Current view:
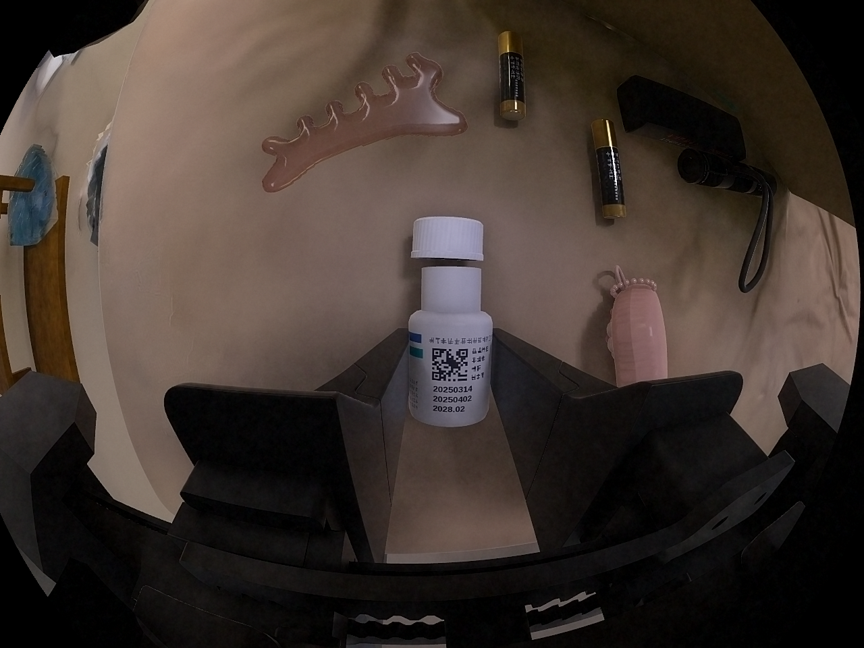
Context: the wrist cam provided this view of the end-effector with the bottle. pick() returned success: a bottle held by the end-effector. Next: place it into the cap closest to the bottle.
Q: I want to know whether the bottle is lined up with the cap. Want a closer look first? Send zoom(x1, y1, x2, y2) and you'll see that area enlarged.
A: zoom(350, 230, 590, 470)
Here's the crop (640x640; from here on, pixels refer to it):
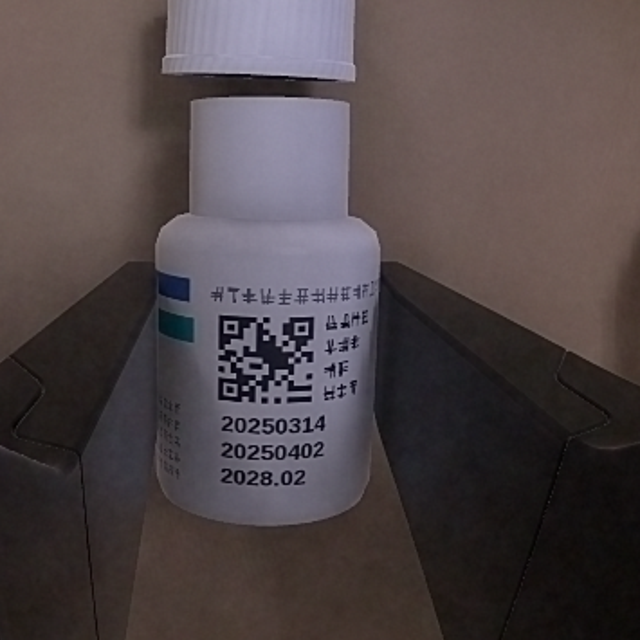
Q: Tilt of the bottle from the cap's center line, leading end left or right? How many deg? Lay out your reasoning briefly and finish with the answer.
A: Leading end at (270, 102)
30 mm back along its center line: (266, 349)
If it were straight, that would be at (258, 345)
The difference has a component of 7.6 px right
At about 8.07 px/mm, that's 7.6 / 8.07 = 0.9 mm
Its rear end leans asin(0.9 / 30) = 2° that way, so its leading end points left
Answer: Left, 2°
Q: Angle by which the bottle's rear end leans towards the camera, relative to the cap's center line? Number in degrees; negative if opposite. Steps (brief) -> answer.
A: Leading end at (270, 102)
30 mm back along its center line: (266, 349)
If it were straight, that would be at (258, 345)
The difference has a component of 5.1 px closer to the camera
At about 2.29 px/mm, that's 5.1 / 2.29 = 2.2 mm
Its rear end leans asin(2.2 / 30) = 4° that way, so its leading end points farther from the camera
Answer: 4
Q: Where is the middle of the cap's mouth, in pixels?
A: (258, 76)
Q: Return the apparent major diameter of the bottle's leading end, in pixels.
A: 159 px
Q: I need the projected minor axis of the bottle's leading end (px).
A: 11 px
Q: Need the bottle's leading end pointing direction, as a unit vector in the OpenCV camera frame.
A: [0.01, -0.99, -0.10]
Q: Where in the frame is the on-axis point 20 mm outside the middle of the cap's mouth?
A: (251, 230)
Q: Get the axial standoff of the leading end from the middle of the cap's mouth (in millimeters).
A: 3.2 mm
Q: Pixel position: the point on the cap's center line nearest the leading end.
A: (257, 101)
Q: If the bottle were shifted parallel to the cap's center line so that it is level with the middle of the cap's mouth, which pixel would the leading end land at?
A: (271, 75)
